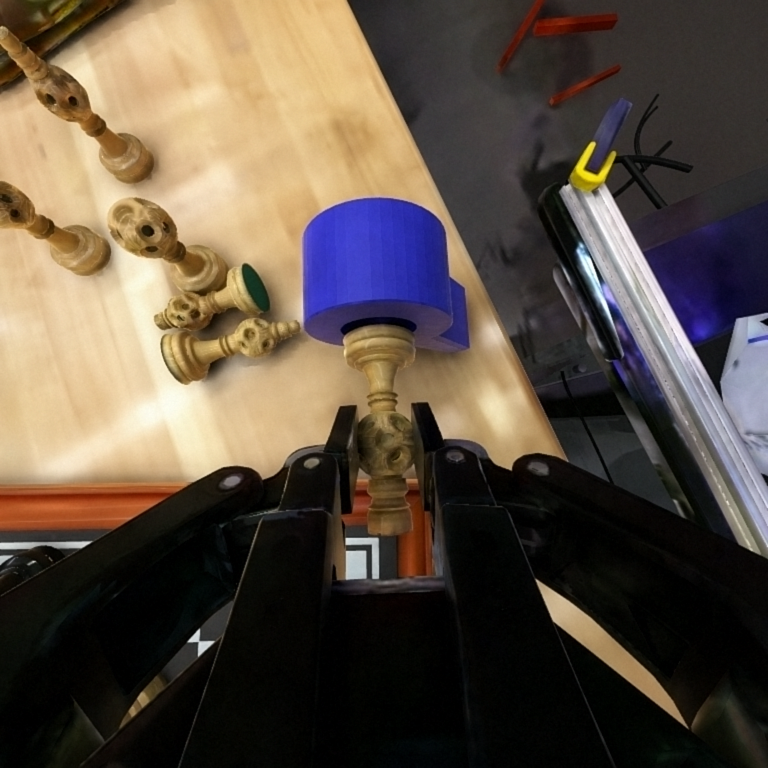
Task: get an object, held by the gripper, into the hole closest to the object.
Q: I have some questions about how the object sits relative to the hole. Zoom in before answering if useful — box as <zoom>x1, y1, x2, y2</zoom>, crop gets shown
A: <zoom>240, 200, 610, 570</zoom>
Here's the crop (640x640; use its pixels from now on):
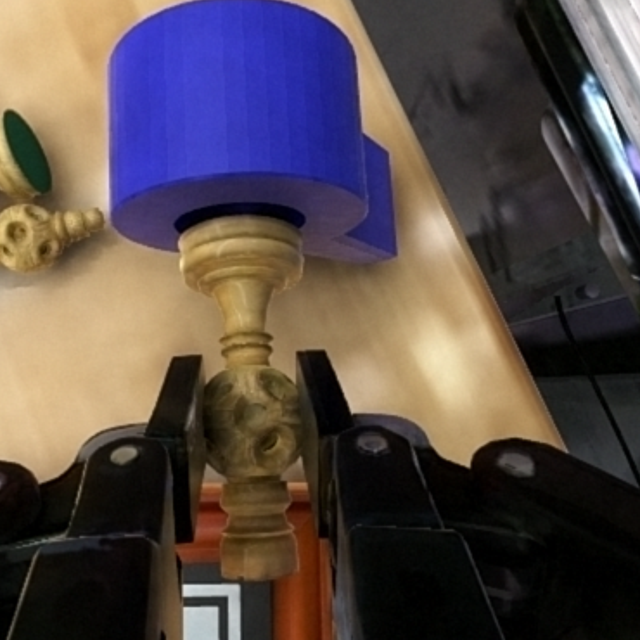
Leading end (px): (241, 244)
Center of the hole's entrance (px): (239, 224)
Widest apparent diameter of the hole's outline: 133 px
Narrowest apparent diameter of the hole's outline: 40 px
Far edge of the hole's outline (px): (240, 242)
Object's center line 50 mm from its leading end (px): (251, 449)
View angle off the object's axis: 65.8°
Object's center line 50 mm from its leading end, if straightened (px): (250, 448)
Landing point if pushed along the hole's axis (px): (240, 229)
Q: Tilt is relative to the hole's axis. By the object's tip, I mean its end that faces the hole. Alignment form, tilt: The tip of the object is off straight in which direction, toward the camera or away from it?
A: The tip is off straight by 9.0° away from the camera.
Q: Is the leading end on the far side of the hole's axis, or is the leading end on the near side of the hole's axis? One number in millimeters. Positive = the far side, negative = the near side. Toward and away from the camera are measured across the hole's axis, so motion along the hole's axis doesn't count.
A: +4
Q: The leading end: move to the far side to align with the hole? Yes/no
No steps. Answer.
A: No
